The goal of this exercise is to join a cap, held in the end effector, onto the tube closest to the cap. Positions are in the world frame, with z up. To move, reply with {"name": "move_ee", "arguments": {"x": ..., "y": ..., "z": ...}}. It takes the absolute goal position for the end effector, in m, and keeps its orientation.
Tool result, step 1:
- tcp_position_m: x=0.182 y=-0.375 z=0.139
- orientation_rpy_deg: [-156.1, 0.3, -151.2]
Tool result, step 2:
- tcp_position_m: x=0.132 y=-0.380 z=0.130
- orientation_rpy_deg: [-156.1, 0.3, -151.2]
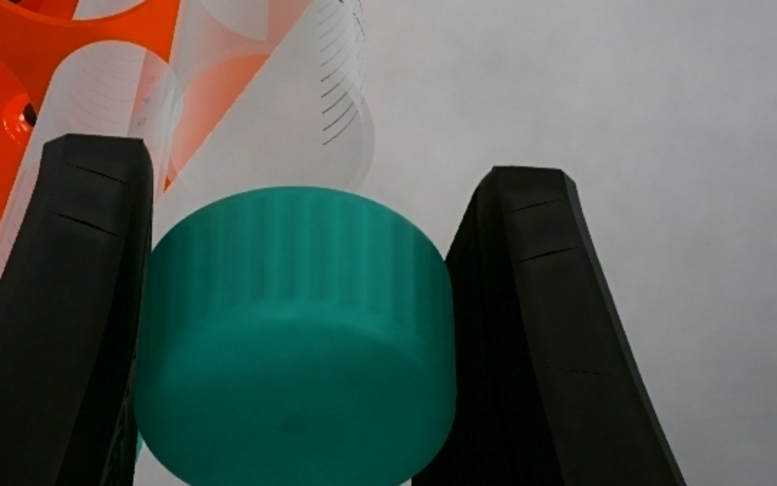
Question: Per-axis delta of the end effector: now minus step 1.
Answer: x=-0.050 y=-0.005 z=-0.009
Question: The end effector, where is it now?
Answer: x=0.132 y=-0.380 z=0.130
